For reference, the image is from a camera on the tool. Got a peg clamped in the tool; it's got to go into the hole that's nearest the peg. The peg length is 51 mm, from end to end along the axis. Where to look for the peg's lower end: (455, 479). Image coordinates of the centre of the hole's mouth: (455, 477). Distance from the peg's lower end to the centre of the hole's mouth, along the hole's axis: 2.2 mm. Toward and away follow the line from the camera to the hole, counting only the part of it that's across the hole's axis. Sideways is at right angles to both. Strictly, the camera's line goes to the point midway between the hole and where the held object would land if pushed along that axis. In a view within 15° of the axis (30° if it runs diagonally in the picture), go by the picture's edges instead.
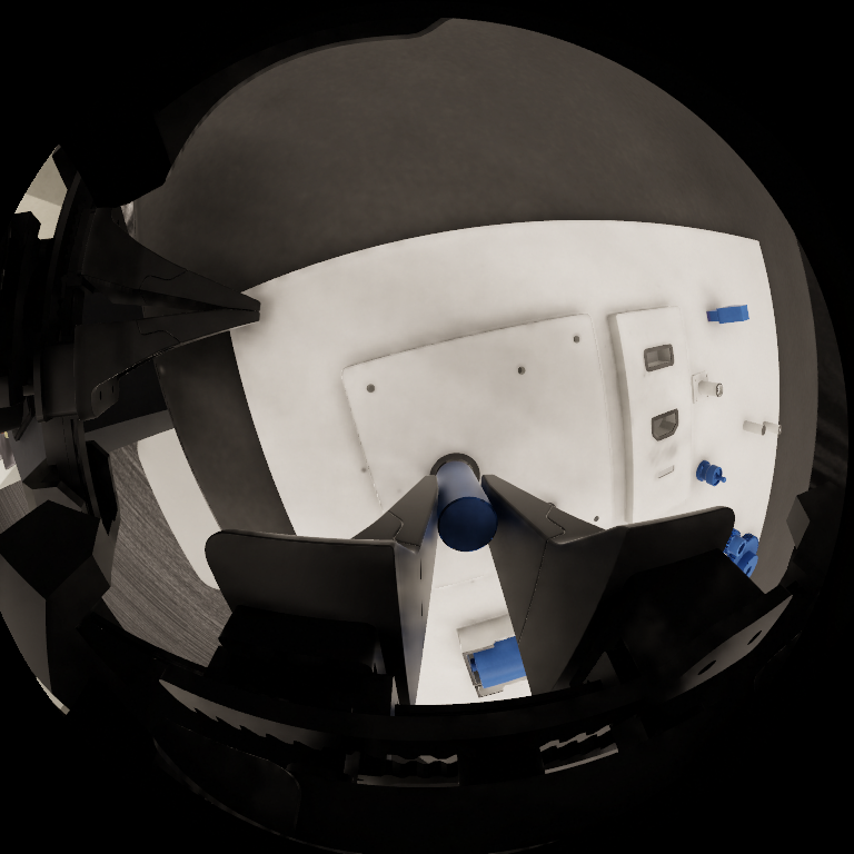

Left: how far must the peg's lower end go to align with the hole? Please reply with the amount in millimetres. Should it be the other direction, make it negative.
-0.3
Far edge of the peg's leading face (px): (462, 496)
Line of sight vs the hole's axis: 23 degrees

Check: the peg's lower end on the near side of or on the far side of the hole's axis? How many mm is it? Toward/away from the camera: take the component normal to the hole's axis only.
Near side, 0.2 mm
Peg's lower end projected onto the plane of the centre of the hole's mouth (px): (454, 477)
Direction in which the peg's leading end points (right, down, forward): [0.01, -0.09, 1.00]
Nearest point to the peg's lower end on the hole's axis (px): (455, 479)
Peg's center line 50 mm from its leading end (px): (469, 527)

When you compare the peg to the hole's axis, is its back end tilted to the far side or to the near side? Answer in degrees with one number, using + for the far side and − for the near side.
-8

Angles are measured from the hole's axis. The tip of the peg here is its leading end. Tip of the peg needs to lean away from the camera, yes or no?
No
